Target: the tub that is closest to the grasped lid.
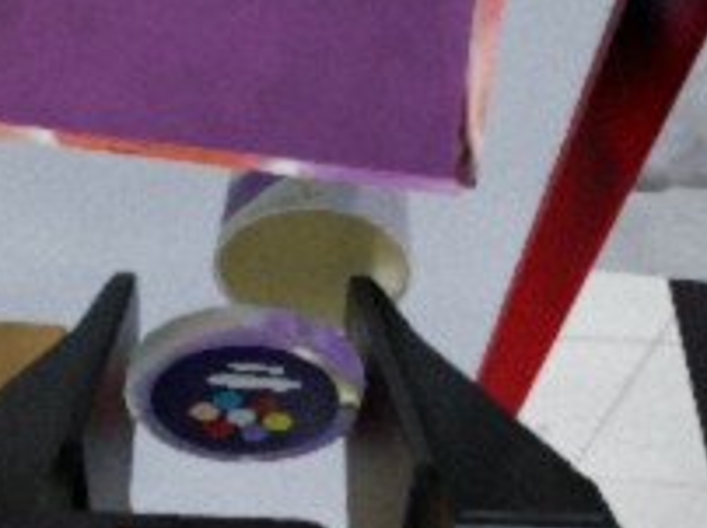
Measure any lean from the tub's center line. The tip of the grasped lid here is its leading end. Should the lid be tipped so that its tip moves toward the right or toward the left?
Its tip should move toward the right.
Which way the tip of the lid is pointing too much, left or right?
It points too much to the left.
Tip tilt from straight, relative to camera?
4° away from the camera.
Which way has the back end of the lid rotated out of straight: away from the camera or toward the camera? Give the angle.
Toward the camera, 4°
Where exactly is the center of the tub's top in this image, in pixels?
[311, 276]
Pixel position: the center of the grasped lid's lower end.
[244, 382]
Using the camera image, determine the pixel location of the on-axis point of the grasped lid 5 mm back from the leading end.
[244, 403]
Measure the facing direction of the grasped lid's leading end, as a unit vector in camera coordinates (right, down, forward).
[0.05, -0.81, 0.58]
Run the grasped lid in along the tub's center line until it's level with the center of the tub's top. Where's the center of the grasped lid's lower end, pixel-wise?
[256, 272]
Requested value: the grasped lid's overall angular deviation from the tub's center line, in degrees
6
